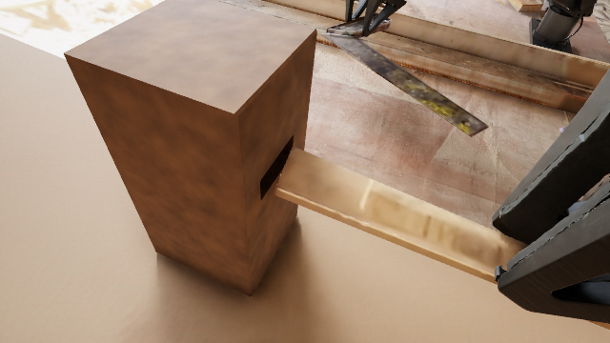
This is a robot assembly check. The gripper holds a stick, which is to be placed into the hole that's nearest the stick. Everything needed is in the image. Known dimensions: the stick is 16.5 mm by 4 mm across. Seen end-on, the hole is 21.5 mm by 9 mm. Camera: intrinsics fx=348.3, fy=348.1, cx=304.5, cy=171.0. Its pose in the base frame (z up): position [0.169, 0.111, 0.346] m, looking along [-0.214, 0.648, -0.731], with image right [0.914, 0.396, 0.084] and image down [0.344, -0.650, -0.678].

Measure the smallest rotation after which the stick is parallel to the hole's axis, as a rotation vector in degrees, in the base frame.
[0, -6, -4]

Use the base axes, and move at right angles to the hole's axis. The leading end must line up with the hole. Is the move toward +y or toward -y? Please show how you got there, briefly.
Move toward the bottom of the picture ≈ -0.1 mm, along [0.00, -0.76, -0.65]
Move away from the viewer ≈ 2.7 mm, along [0.00, 0.65, -0.76]
y: -0.1 × -0.76 + 2.7 × 0.65 = 1.8 mm
=> +y

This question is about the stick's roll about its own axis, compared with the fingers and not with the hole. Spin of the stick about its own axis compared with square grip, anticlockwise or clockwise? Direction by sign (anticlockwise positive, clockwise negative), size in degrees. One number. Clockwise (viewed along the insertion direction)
3

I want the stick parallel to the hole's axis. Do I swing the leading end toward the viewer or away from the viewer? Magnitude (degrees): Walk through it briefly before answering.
Leading end at [281, 168]
50 mm back along its center line: [450, 235]
If it were straight, that would be at [458, 235]
The difference has a component of 5.6 px away from the viewer
At about 0.92 px/mm, that's 5.6 / 0.92 = 6.1 mm
Its back end leans asin(6.1 / 50) = 7° that way, so its leading end points toward the viewer
=> 7 degrees away

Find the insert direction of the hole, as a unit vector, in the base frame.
[-1.00, 0.00, 0.00]

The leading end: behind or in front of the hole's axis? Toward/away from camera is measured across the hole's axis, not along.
in front

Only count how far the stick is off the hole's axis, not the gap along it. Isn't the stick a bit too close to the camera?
Yes
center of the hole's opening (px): [277, 166]
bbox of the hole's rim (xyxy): [260, 133, 293, 201]
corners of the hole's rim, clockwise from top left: [293, 133], [292, 154], [260, 201], [260, 181]
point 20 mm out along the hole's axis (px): [341, 190]
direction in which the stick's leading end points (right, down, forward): [-0.93, -0.37, 0.09]
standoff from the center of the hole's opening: 2.0 mm
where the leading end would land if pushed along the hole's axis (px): [275, 165]
